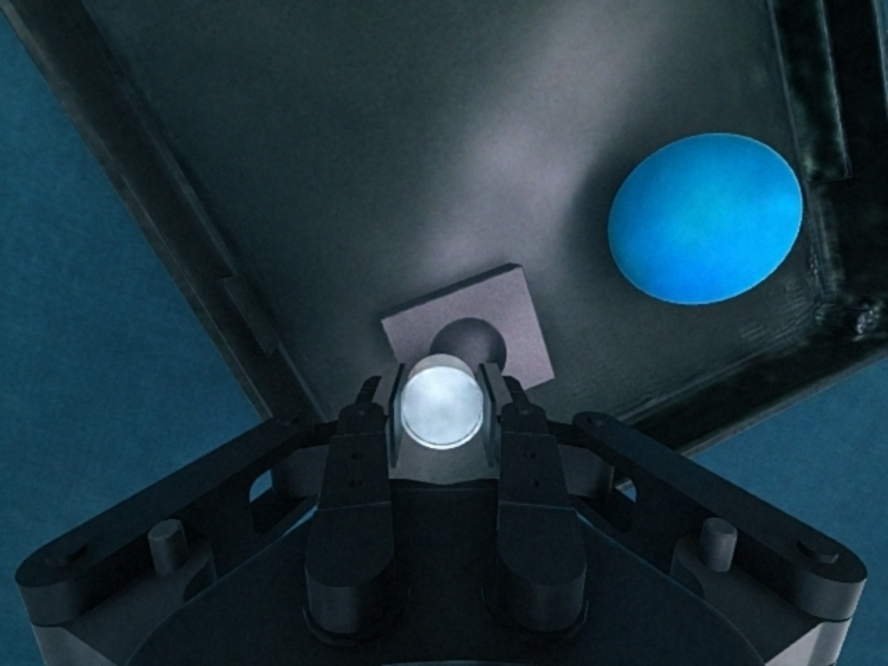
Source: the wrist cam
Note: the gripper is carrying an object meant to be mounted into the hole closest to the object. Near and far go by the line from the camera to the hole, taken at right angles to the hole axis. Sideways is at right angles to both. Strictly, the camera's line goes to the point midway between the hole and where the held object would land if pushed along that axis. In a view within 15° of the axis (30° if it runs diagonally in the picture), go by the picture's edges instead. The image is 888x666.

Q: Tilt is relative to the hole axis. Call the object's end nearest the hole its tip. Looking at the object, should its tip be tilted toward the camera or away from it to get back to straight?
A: toward
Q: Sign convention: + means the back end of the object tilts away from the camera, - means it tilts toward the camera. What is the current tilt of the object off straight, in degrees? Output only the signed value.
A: -7
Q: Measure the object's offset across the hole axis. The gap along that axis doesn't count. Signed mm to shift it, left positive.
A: -16.0 mm
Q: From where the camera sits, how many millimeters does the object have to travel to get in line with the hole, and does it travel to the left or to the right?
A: 16.0 mm, to the right
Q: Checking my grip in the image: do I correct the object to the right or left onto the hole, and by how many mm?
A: Right, 16.0 mm
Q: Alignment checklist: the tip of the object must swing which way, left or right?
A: left
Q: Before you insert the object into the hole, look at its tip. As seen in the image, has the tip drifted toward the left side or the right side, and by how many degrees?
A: The right side, 6 degrees
